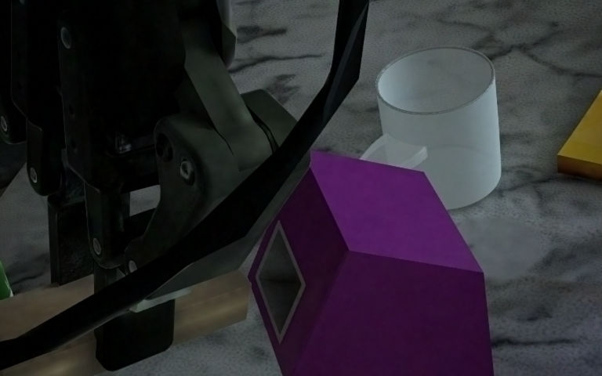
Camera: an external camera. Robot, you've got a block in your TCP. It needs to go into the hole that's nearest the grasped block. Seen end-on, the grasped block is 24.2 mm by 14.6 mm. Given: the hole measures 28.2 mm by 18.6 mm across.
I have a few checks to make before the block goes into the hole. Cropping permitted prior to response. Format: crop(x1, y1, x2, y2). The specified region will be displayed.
crop(150, 190, 330, 370)
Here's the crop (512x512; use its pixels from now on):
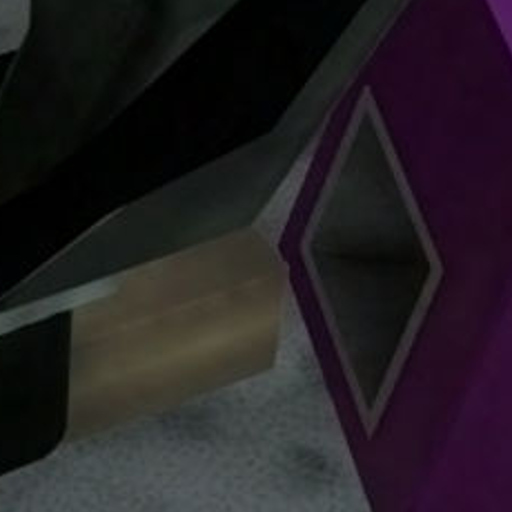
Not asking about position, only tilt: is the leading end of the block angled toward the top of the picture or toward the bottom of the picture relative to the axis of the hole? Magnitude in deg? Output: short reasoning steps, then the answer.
Leading end at (223, 241)
10 mm back along its center line: (138, 271)
If it were straight, that would be at (131, 227)
The difference has a component of 42.2 px toward the bottom of the picture
At about 9.97 px/mm, that's 42.2 / 9.97 = 4.2 mm
Its tail end leans asin(4.2 / 10) = 25° that way, so its leading end points toward the top of the picture
So: up, 25 degrees
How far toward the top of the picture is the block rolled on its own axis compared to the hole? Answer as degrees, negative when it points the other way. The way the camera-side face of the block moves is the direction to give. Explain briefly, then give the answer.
Across its leading end, its midline runs from (164, 167) to (284, 318)
Matched to the hole, that would run from (163, 175) to (285, 310)
So it's rolled about 5° toward the bottom of the picture
So: -5
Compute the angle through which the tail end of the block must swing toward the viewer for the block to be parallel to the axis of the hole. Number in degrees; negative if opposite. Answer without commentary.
-7
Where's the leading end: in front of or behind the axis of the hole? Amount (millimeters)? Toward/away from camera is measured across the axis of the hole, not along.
in front, 0.5 mm
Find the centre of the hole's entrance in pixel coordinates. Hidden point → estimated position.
(367, 257)
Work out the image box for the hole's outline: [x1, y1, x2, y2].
[309, 107, 431, 413]
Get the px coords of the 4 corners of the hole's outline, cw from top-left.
(366, 107), (431, 268), (369, 413), (309, 247)
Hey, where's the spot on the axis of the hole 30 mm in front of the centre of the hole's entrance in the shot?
(96, 216)
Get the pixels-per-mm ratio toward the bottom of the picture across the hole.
9.7
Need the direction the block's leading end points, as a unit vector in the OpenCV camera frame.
[0.83, -0.27, 0.48]
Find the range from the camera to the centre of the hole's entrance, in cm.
39.9 cm
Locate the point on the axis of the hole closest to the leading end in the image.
(222, 235)
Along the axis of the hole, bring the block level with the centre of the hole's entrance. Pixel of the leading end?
(368, 263)
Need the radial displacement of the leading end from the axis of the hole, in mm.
0.8 mm
